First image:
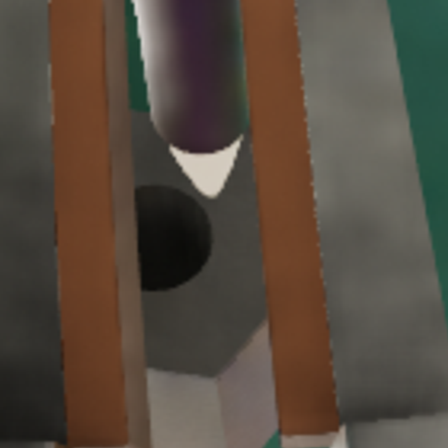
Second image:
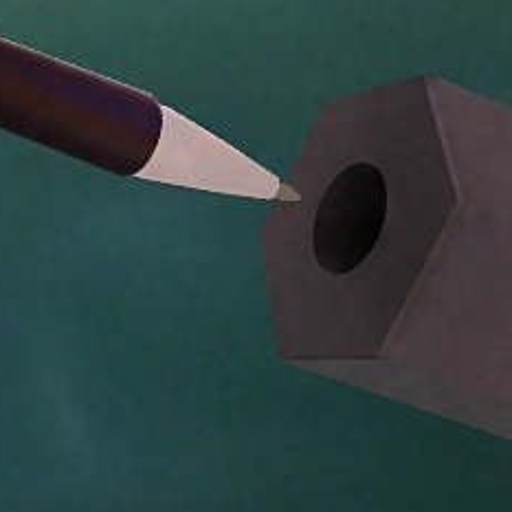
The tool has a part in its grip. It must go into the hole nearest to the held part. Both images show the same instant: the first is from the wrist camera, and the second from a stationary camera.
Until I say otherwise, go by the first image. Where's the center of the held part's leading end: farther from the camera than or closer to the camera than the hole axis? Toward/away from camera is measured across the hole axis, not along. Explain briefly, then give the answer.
The first image: leading end at (211, 196), hole at (154, 237)
The second image: leading end at (298, 198), hole at (348, 218)
Let g be the gap along the axis, d the offset away from the first image's camera, and s the offset to the right in the first image
s ≈ 6.5 mm
In the first image it looks 3.2 mm out along the axis: 0.37 g + 0.93 d - 0.05 s = 3.2
In the second image it looks 5.6 mm out along the axis: 0.84 g + 0.24 d + 0.49 s = 5.6
Solving: g = 2.0 mm, d = 3.0 mm
Final answer: farther
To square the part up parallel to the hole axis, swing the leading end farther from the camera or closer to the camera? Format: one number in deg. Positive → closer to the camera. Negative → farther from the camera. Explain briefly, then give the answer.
Leading end at (211, 196)
30 mm back along its center line: (195, 65)
If it were straight, that would be at (199, 63)
The difference has a component of 1.8 px closer to the camera
At about 10.08 px/mm, that's 1.8 / 10.08 = 0.2 mm
Its tail end leans asin(0.2 / 30) = 0° that way
Final answer: 0
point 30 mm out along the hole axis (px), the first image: (129, 112)
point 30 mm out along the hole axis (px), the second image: (98, 122)
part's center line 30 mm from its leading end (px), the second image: (57, 105)
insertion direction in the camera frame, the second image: [0.89, 0.35, 0.28]
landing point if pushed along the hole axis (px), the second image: (313, 203)
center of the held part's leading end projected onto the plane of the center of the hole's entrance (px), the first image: (212, 203)
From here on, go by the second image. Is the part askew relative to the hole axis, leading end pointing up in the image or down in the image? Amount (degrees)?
0°
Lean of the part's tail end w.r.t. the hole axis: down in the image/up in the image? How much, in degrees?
0°
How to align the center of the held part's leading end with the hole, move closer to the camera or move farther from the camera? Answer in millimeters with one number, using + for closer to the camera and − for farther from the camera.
7.2
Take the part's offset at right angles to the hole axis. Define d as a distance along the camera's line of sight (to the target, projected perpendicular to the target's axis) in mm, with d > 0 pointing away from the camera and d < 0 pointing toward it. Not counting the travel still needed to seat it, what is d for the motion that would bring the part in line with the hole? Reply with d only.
-7.2
